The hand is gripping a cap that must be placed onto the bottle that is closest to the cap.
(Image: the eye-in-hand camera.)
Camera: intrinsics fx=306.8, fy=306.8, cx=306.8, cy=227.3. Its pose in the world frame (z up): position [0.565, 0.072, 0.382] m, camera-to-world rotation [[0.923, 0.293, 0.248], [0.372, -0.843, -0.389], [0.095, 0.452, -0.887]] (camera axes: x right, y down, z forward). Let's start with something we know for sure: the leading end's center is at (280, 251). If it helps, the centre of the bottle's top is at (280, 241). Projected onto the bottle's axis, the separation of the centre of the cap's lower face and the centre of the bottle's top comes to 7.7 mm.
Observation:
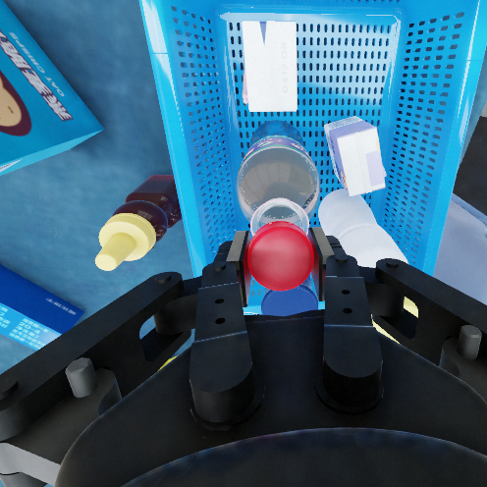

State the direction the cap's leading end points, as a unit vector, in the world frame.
[0.09, -0.29, -0.95]
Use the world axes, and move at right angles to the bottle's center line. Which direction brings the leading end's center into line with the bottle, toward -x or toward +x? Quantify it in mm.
0 mm
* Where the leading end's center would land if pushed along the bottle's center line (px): (280, 243)
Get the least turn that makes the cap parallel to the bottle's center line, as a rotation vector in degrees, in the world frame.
[17, 5, 0]
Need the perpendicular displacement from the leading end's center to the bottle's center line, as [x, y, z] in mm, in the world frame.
[-0.1, 1.3, 0.0]
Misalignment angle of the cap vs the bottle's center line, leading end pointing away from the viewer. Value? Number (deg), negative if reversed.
17.6
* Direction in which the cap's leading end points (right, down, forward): [-0.11, -0.16, 0.98]
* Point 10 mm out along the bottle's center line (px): (281, 251)
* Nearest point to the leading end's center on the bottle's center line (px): (281, 249)
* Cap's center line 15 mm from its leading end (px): (281, 259)
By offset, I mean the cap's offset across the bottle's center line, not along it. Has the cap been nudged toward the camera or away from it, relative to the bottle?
Away from it
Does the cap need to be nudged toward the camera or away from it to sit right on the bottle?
Toward it
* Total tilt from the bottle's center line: 17.6 degrees
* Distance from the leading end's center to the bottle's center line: 1 mm
